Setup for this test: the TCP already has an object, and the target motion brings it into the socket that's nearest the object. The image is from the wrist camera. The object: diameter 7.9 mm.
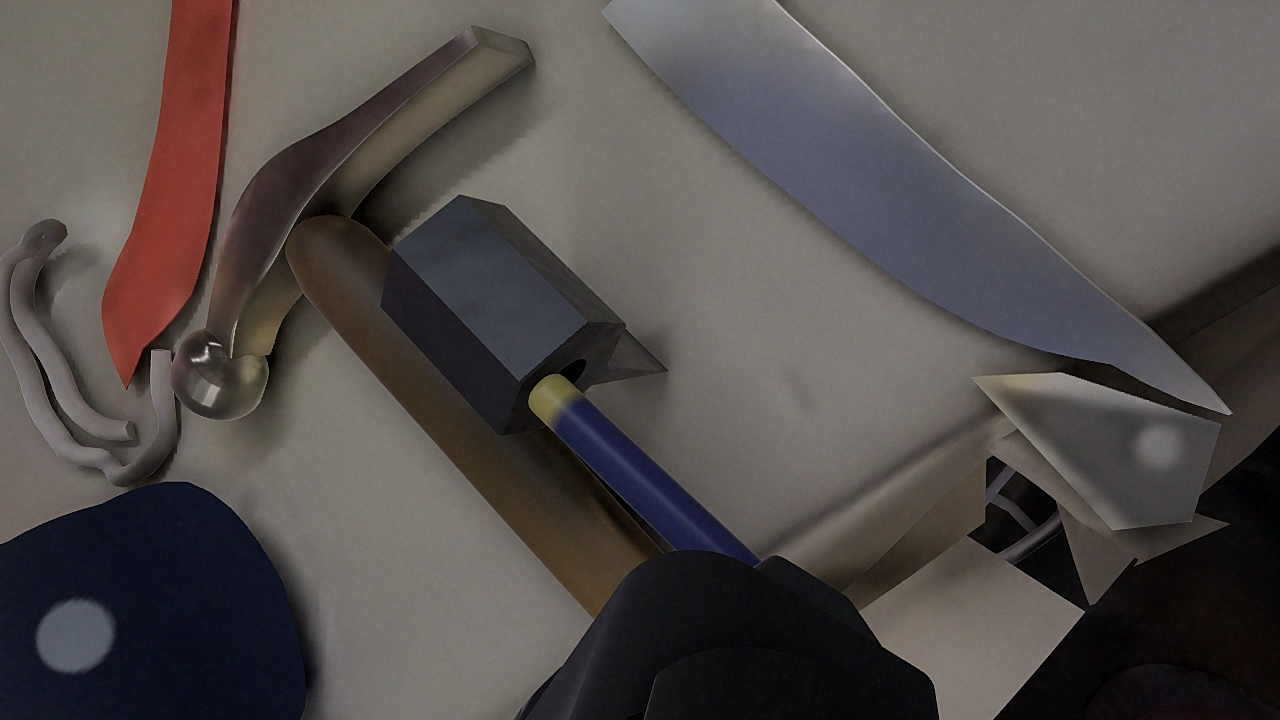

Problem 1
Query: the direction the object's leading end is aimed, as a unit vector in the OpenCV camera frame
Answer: [-0.70, -0.62, 0.37]
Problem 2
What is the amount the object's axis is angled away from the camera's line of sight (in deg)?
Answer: 65 degrees
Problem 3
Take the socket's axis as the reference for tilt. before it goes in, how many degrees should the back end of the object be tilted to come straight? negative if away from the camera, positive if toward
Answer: -5°
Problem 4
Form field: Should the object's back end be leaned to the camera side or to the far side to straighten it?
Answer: The back end should be leaned 5° to the far side.
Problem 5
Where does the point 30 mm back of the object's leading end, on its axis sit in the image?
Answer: (667, 507)
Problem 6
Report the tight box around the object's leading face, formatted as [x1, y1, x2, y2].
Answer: [525, 370, 560, 406]
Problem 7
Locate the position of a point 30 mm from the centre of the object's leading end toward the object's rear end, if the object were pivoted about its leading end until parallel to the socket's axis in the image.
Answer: (664, 515)
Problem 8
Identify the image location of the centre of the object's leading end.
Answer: (542, 388)
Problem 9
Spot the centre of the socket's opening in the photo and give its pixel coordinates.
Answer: (565, 380)
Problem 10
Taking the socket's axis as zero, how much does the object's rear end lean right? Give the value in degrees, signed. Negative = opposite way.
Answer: 3
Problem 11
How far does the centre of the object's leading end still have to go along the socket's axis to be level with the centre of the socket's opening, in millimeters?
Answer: 2 mm
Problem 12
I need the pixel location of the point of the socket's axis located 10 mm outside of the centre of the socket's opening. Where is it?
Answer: (602, 418)
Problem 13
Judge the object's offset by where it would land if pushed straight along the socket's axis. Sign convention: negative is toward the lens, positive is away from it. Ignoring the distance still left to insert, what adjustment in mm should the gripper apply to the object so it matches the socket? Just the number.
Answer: 10
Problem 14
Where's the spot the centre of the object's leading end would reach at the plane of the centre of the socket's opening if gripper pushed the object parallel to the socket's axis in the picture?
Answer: (536, 382)
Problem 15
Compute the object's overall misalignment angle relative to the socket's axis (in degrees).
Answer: 6 degrees
